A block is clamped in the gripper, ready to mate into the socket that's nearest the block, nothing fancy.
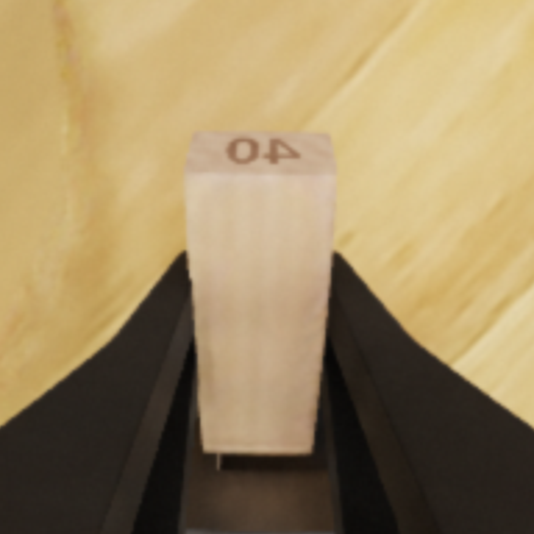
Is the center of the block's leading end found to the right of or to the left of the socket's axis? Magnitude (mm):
4.8 mm left

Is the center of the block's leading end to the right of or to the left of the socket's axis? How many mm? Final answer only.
4.8 mm left

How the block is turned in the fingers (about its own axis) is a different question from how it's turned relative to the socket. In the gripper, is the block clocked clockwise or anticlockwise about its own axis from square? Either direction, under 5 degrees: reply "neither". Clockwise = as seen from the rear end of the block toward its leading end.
neither

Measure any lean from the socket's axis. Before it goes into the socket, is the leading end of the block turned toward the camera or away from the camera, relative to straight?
toward

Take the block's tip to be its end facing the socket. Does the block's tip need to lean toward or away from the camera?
It needs to lean away from the camera.
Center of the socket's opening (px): x=281, y=435
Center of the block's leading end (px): x=258, y=430
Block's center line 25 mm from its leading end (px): x=259, y=349
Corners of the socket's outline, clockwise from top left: x=221, y=399, x=340, y=400, x=346, y=470, x=215, y=470
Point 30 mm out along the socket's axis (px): x=285, y=353
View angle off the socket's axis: 30 degrees
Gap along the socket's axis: 3.8 mm
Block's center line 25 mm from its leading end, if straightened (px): x=258, y=361
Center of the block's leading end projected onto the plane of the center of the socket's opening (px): x=258, y=438
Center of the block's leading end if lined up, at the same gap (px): x=281, y=426
